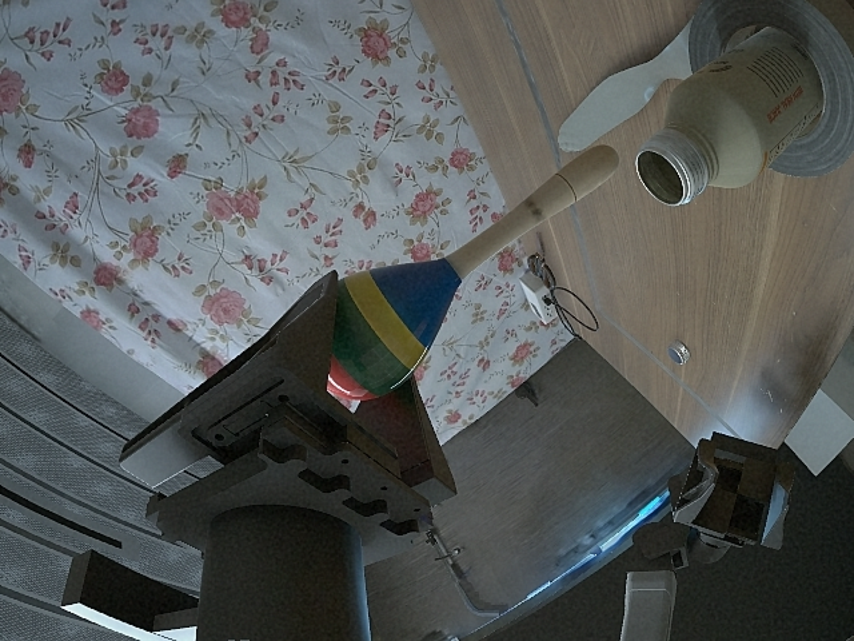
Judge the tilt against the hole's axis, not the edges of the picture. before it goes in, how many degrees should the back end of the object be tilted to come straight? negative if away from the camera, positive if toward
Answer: +4°
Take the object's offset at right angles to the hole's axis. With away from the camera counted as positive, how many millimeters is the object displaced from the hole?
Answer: 5.8 mm
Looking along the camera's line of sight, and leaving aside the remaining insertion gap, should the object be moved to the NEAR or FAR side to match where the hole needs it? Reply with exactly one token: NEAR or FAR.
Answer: NEAR
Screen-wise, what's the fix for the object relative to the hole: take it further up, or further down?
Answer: Take it further down on the screen.
